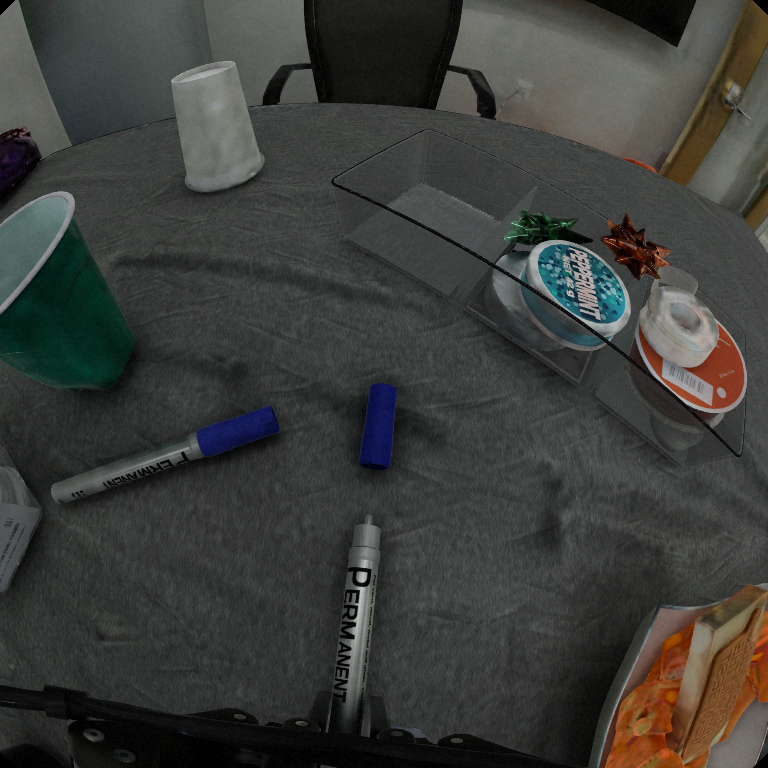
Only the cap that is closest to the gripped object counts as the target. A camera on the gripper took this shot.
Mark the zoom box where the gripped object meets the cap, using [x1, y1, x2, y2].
[280, 430, 490, 640]
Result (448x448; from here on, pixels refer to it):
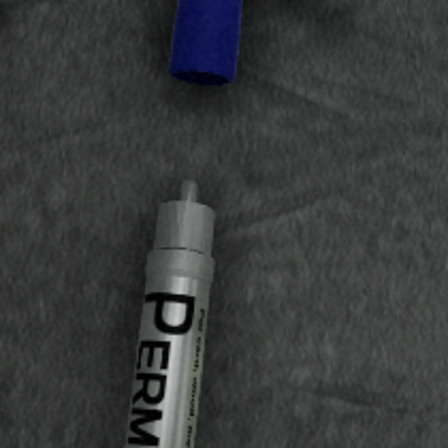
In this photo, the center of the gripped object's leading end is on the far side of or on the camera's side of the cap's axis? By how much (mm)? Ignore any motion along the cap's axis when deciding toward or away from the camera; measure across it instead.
Can't tell exactly from this view: probably between 11 mm to the camera's side and 1 mm to the camera's side. A closer look or another angle would help.
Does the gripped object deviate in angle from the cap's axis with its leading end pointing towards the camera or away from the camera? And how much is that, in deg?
away, 16 deg
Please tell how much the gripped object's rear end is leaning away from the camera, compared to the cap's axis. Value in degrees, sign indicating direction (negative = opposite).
-16
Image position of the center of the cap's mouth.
(201,78)
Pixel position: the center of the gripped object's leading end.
(190,179)
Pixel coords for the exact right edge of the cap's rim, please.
(230,81)
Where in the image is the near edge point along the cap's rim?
(201,71)
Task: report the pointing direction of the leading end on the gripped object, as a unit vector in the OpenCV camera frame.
[0.09, -0.75, 0.66]
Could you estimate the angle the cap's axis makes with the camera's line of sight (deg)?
77 deg
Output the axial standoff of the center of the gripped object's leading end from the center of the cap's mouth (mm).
26 mm
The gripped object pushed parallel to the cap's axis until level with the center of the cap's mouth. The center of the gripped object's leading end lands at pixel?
(202,74)
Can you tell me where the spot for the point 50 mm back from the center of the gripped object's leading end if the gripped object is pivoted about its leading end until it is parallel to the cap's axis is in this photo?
(165,387)
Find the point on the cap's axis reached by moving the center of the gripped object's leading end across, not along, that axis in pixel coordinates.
(188,181)
